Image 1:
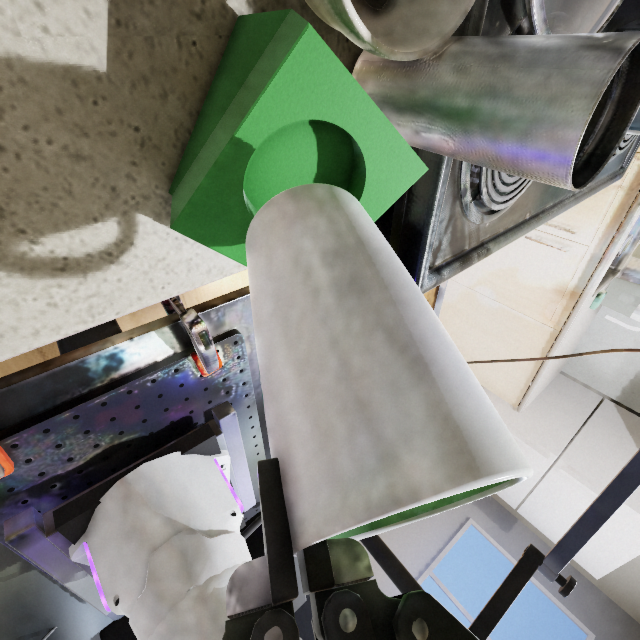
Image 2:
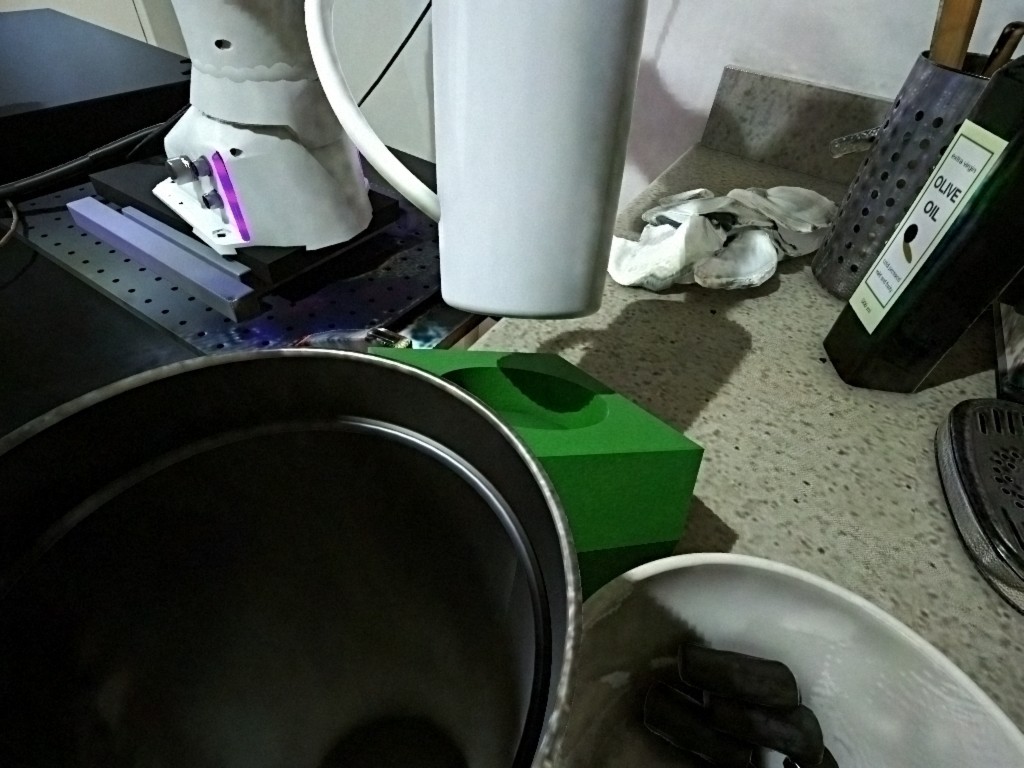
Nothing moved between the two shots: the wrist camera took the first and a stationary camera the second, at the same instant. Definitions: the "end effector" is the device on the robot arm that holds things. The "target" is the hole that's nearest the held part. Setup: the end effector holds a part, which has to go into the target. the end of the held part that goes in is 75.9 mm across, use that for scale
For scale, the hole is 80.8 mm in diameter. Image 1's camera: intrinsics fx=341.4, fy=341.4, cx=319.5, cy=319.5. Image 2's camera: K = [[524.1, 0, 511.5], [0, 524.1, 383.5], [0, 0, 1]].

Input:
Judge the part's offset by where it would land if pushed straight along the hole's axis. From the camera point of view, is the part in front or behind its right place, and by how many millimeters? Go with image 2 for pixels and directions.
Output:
Behind, 11.9 mm
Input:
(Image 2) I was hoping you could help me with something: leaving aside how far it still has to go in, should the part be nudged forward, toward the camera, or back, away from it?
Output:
forward
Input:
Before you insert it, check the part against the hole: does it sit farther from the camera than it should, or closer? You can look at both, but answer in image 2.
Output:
Farther
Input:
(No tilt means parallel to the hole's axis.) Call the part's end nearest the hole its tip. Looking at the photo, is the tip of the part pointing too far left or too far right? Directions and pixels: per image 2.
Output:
It's pointing too far right.
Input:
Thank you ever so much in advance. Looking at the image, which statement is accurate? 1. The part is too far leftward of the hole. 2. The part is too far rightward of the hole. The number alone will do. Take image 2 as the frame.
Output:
1
